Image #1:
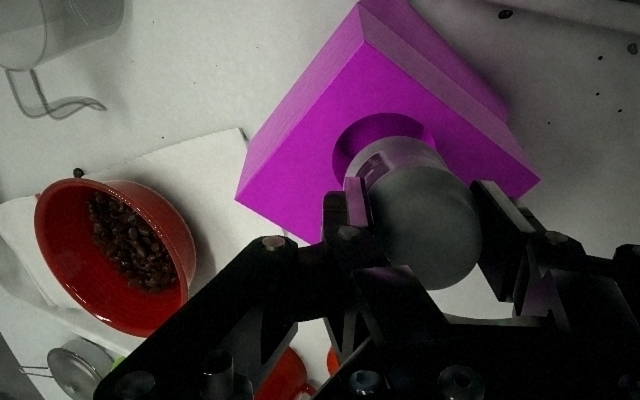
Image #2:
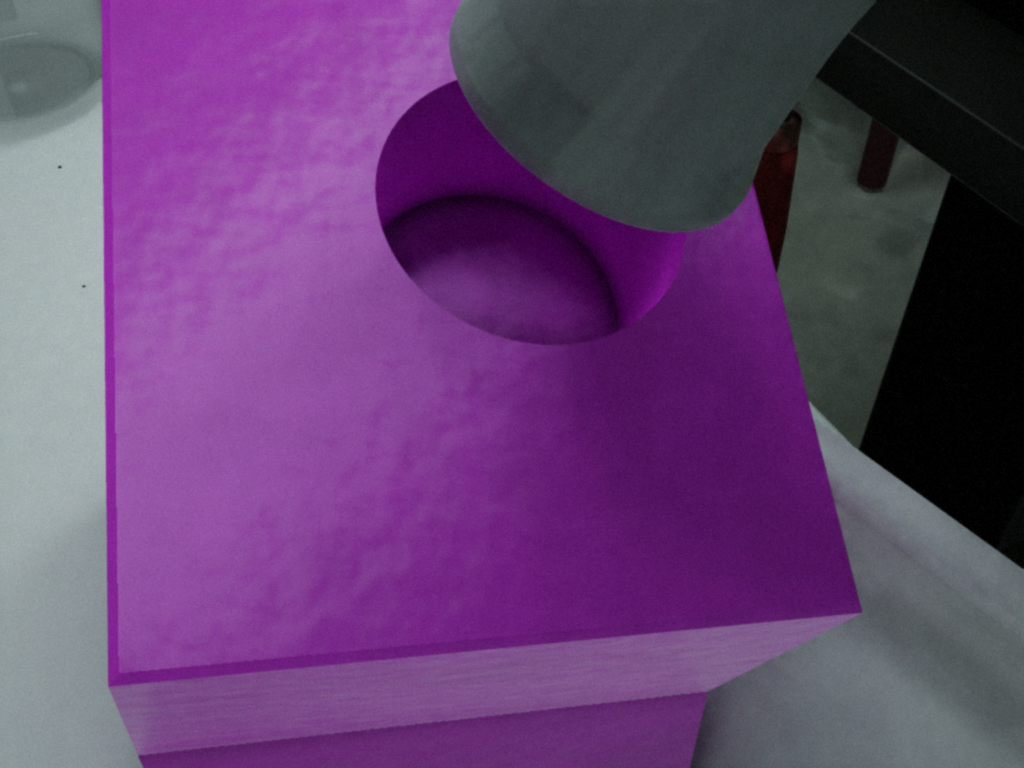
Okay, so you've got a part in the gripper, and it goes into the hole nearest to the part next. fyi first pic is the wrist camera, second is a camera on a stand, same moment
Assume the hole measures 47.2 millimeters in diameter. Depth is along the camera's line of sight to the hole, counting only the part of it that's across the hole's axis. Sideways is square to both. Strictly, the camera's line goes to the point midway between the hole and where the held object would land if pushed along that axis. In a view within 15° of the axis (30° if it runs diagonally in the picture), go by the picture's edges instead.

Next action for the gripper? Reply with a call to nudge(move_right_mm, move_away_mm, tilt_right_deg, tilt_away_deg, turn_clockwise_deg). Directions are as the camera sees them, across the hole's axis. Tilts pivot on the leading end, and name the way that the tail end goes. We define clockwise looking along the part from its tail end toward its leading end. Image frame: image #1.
nudge(-3.0, 0.4, -6, 20, 0)
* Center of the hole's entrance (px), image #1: (383, 160)
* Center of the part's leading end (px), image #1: (396, 188)
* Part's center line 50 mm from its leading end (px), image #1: (419, 225)
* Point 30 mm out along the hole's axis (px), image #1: (390, 198)
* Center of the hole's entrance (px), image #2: (534, 201)
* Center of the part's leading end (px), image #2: (599, 107)
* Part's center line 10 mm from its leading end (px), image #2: (640, 49)
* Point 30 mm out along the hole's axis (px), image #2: (589, 72)
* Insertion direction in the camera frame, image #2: [-0.22, 0.41, 0.89]
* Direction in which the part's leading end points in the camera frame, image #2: [-0.45, 0.57, 0.68]
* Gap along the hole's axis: 24.9 mm
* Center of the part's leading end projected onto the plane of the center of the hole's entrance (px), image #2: (552, 210)
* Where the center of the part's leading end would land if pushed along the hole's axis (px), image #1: (390, 158)
